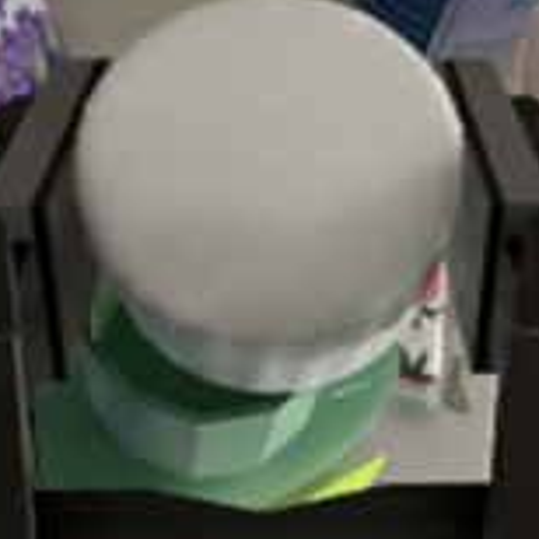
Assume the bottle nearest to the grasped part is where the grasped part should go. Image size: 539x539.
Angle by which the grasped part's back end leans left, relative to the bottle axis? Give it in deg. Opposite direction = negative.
4

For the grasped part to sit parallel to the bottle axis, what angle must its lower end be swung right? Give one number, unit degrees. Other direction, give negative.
-4

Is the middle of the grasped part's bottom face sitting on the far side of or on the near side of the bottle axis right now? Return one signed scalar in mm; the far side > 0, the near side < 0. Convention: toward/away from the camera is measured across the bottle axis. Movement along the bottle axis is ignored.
5.6

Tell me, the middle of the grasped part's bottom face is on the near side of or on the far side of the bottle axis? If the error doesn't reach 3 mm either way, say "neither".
far side

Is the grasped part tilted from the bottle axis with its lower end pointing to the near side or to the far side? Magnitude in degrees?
far side, 11 degrees

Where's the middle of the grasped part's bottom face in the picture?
(275, 237)

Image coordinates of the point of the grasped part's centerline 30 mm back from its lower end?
(274, 163)

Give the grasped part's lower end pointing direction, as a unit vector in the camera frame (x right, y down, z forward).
[-0.06, 0.40, 0.92]

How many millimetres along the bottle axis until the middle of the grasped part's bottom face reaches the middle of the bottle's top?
6.2 mm

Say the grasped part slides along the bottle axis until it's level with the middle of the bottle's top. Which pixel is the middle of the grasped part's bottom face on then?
(271, 256)
